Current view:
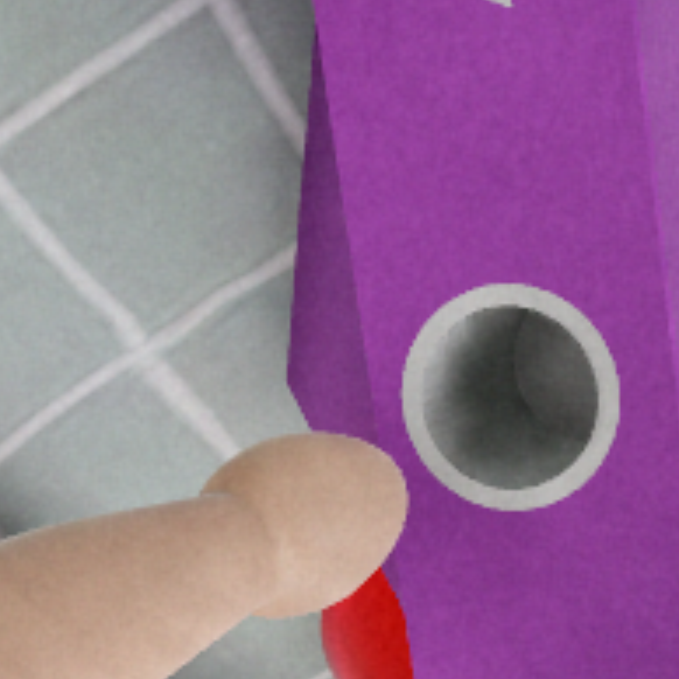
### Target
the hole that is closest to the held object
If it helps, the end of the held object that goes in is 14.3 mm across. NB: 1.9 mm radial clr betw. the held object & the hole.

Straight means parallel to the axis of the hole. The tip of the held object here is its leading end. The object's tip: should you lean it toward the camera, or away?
away
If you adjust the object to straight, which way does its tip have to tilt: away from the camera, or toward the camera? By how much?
Away from the camera, 14.1 degrees
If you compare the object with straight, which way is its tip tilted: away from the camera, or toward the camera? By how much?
Toward the camera, 14.1 degrees
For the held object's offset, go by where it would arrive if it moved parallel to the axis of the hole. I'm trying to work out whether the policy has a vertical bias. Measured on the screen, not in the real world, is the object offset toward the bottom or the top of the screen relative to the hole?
Bottom
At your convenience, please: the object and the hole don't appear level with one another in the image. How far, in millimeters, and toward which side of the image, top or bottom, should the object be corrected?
Toward the top, 2.3 mm
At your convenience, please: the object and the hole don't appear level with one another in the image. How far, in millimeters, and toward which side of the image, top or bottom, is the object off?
Toward the bottom, 2.3 mm
